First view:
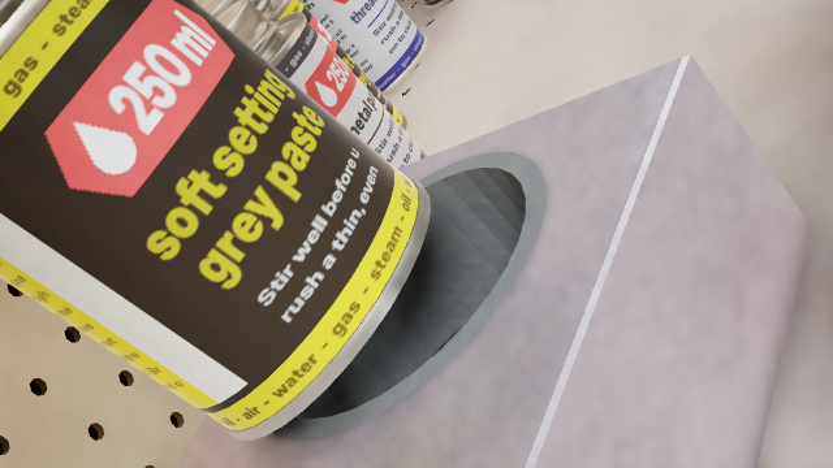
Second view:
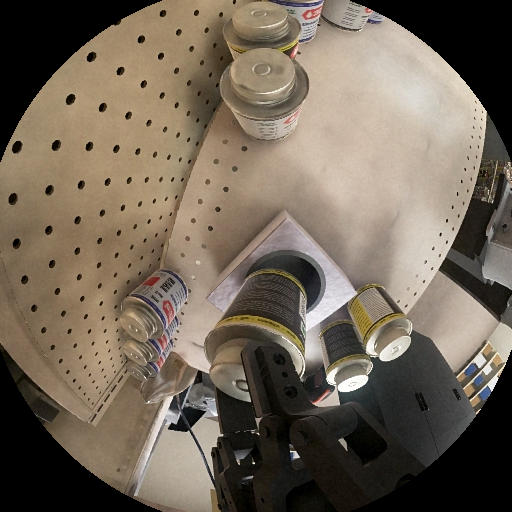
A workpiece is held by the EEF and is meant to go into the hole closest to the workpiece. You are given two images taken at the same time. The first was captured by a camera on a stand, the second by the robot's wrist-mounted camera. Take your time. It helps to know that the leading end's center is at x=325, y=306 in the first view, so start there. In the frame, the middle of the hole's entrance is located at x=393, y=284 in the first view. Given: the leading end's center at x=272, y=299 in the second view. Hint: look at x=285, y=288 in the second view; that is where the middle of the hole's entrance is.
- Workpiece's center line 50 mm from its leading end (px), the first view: x=130, y=160
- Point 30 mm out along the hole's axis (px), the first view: x=301, y=191
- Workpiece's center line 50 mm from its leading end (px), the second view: x=261, y=333
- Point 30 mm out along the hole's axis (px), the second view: x=286, y=307
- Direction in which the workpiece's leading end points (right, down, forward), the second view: [0.23, -0.31, 0.92]
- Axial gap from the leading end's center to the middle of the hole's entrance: 9 mm
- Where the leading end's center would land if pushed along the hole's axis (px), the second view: x=272, y=294
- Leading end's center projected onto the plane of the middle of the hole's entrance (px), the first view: x=355, y=334

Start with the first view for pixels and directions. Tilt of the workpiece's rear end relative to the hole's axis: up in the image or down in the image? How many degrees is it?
Down, 7 degrees

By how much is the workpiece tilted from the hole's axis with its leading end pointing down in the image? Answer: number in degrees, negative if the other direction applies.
-7

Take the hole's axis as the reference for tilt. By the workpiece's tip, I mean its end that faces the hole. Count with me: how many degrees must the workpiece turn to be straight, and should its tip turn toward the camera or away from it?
5 degrees, away from the camera.

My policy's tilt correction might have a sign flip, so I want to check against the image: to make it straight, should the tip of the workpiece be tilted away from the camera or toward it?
The tip should be tilted away from the camera.

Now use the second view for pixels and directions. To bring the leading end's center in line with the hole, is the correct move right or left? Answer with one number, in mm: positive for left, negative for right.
-13
